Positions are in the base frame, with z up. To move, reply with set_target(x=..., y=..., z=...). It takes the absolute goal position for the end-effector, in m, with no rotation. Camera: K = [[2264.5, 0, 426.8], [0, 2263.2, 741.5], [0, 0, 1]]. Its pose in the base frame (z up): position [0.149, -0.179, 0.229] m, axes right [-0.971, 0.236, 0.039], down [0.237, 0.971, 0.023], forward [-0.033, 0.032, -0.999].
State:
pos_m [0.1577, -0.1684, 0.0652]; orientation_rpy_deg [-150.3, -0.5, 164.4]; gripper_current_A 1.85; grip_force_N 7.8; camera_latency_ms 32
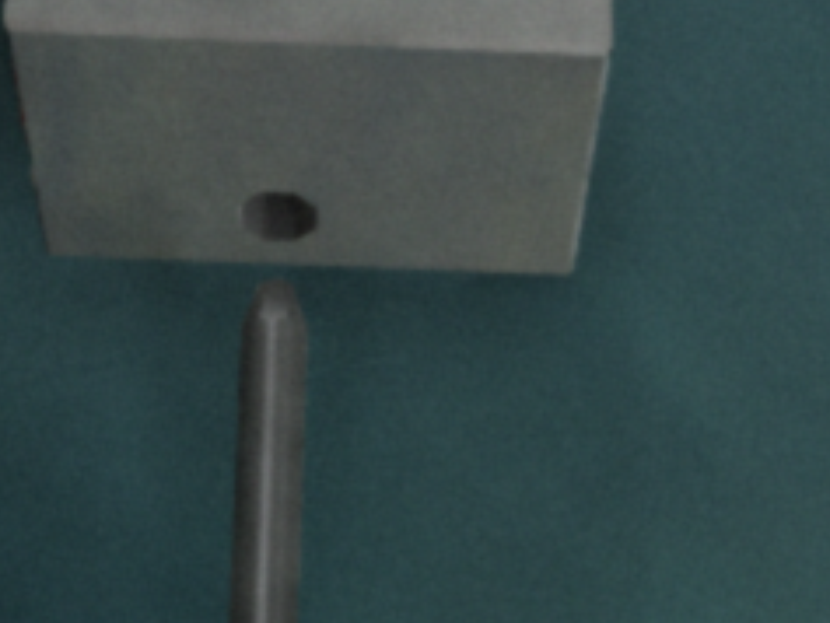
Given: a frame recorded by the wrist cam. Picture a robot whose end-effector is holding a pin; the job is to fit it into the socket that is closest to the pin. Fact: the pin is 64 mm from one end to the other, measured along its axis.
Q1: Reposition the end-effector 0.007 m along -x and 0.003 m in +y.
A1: set_target(x=0.1507, y=-0.1654, z=0.0652)

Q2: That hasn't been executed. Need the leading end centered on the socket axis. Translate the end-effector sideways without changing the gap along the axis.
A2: set_target(x=0.1588, y=-0.1657, z=0.0589)

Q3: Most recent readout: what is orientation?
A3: [-150.3, -0.5, 164.4]
